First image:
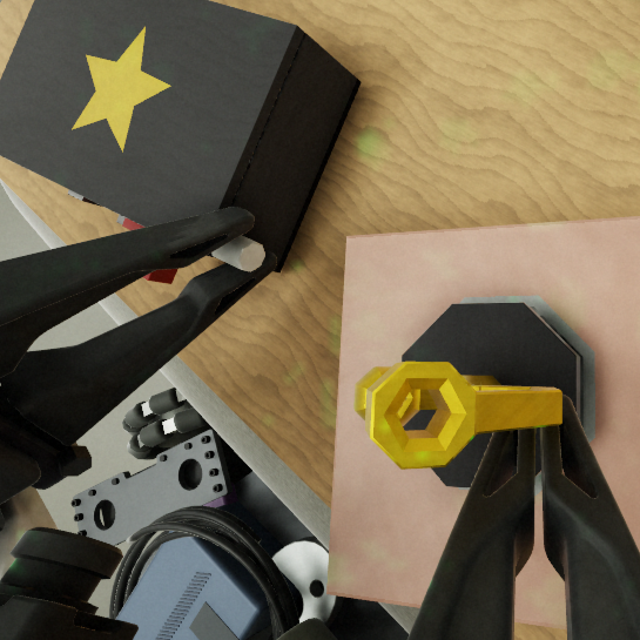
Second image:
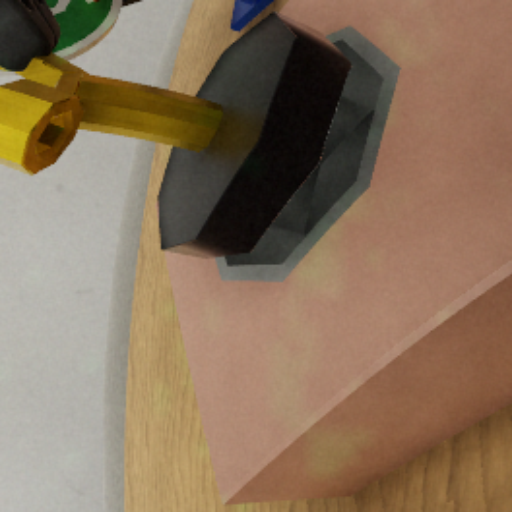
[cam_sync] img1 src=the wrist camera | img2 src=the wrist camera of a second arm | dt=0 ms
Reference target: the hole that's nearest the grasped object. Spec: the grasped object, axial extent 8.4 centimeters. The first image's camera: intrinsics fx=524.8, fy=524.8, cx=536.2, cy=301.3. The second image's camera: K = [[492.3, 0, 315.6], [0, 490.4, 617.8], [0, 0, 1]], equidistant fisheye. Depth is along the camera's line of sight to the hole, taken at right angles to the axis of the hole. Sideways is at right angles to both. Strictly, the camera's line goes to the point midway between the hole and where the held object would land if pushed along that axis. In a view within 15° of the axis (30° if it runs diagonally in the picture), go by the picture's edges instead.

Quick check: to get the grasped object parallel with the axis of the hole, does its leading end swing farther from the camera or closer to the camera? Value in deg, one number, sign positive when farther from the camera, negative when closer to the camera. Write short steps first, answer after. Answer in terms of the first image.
Leading end at [495, 392]
50 mm back along its center line: [419, 400]
If it were straight, that would be at [398, 404]
The difference has a component of 20.8 px closer to the camera
At about 5.07 px/mm, that's 20.8 / 5.07 = 4.1 mm
Its back end leans asin(4.1 / 50) = 5° that way, so its leading end points farther from the camera
So: -5
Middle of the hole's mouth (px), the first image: [499, 392]
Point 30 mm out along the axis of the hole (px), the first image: [452, 397]
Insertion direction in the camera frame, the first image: [0.27, 0.12, 0.95]
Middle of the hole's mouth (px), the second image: [279, 150]
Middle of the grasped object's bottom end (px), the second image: [262, 144]
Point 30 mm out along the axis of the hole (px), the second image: [114, 109]
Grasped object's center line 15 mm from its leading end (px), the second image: [181, 120]
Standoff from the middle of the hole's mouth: 3.5 mm
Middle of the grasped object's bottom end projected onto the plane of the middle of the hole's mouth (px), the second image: [278, 150]
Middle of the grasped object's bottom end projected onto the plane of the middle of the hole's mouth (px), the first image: [500, 391]
